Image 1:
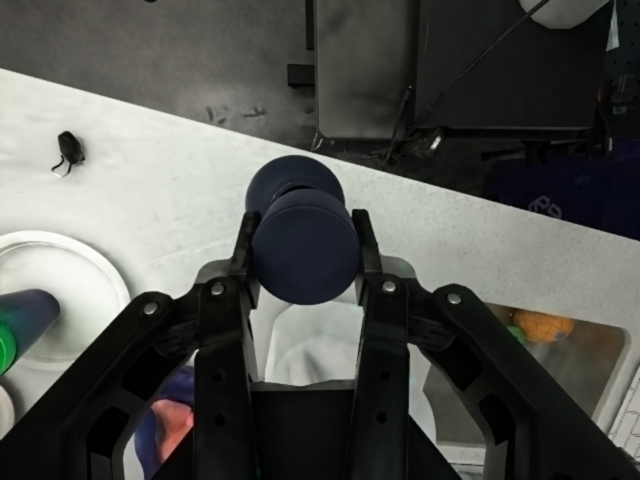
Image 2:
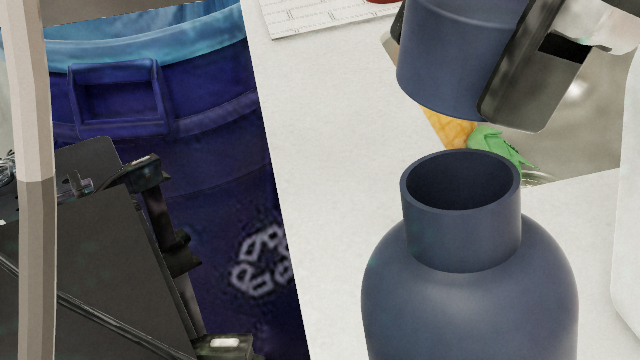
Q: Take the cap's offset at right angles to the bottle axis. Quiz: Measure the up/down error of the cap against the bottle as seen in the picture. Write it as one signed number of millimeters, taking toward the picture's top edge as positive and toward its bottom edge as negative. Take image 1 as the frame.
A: -5.1 mm
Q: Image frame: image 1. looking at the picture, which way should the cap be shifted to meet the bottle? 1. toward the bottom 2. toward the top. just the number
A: 2
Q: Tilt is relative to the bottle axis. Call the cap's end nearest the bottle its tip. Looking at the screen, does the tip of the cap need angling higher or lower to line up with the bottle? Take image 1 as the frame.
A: Lower
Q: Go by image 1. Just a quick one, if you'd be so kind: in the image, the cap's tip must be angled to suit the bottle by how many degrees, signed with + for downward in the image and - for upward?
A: +10°
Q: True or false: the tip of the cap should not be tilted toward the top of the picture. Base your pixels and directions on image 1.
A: True
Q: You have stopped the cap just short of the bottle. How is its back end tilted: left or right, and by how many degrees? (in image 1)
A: Left, 8°
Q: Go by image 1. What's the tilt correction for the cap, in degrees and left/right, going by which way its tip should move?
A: 8° left
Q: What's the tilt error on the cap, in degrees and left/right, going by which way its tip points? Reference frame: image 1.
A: 8° right
